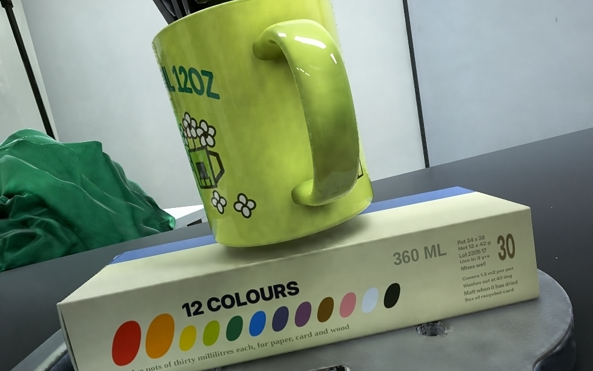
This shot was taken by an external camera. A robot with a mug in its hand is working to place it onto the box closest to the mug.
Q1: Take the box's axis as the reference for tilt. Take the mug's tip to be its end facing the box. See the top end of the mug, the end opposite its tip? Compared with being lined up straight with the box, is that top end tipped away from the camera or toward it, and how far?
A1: Toward the camera, 2 degrees.

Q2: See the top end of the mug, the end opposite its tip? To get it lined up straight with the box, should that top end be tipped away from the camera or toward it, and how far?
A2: Away from the camera, 2 degrees.

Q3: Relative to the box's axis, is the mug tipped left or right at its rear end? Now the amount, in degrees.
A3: 4° left
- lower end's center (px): (294, 215)
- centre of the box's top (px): (296, 232)
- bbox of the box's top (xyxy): [51, 185, 532, 305]
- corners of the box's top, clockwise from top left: (51, 305), (119, 252), (457, 185), (532, 206)
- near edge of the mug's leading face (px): (299, 239)
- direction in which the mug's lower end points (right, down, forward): [0.24, 0.95, 0.19]
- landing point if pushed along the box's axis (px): (297, 231)
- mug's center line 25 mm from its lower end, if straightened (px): (285, 168)
